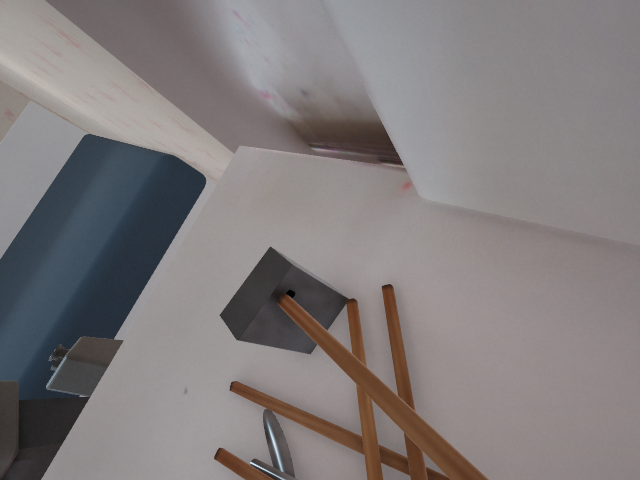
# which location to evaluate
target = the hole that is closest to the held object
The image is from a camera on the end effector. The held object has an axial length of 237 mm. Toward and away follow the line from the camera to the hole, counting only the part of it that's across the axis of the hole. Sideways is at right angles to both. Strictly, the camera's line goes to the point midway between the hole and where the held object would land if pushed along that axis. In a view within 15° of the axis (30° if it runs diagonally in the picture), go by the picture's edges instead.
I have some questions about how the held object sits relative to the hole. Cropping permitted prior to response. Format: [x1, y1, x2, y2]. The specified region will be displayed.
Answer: [240, 250, 340, 350]
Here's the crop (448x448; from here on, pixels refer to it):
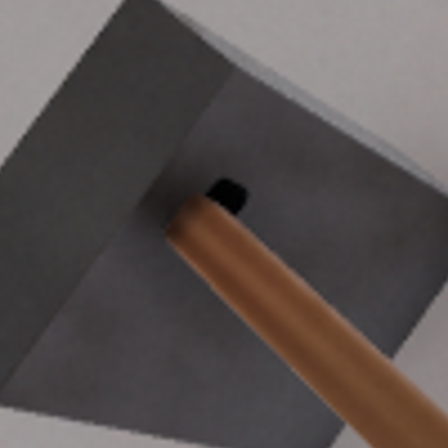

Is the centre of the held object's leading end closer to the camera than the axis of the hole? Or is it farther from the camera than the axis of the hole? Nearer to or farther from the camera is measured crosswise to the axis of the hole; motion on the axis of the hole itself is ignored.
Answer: Closer

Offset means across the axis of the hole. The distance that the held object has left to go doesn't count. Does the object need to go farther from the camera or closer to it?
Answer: Farther from the camera, by 4 mm.

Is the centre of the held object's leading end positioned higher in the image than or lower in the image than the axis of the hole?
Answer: Lower

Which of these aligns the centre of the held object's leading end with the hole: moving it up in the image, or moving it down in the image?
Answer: Up
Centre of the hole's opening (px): (218, 208)
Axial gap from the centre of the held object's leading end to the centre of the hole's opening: 1 mm
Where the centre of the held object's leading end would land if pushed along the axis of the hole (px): (186, 215)
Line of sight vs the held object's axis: 48°

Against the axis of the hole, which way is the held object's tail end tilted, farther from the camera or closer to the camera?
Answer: Closer
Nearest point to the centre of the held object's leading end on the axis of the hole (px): (223, 213)
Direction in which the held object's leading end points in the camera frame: [-0.63, -0.37, 0.69]
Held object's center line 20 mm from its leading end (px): (280, 305)
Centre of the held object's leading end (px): (191, 220)
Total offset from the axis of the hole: 5 mm
